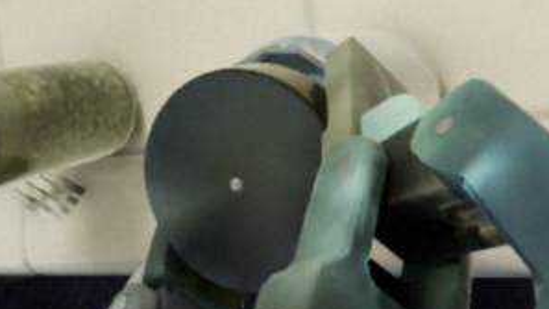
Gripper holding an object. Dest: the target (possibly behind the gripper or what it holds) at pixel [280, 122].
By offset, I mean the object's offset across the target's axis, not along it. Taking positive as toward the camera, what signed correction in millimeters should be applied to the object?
-7.4 mm

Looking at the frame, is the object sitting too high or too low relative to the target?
Too low
